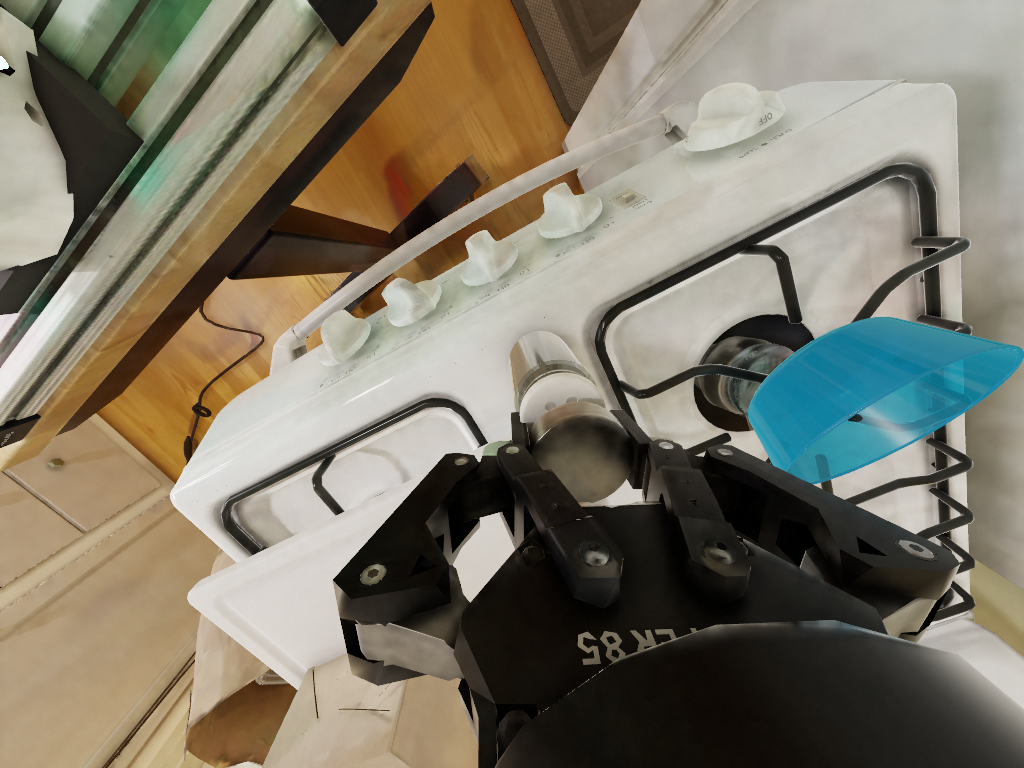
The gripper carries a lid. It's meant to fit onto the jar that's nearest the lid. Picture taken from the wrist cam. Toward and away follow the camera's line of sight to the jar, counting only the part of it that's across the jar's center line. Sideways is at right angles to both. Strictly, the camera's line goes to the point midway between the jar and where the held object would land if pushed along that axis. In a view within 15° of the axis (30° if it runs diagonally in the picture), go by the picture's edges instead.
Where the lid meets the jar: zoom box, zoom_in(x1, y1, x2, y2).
zoom_in(480, 330, 690, 540)
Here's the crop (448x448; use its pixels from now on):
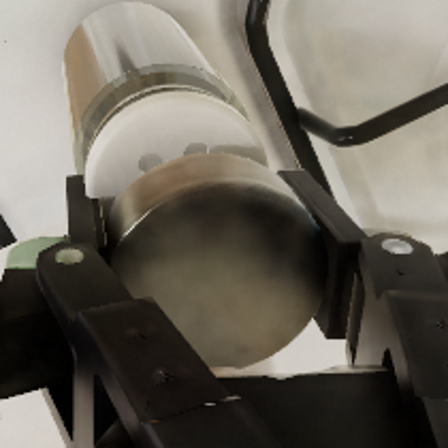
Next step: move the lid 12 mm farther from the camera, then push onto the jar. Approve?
Not yet. That move goes the wrong way. Shift the lid 12 mm closer to the camera. Then slide it straight on.
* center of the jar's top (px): (178, 187)
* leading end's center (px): (202, 246)
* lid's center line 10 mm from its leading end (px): (213, 272)
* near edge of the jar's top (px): (145, 107)
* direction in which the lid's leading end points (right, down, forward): [-0.05, -0.35, 0.94]
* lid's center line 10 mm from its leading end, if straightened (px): (212, 272)
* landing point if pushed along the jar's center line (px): (196, 232)
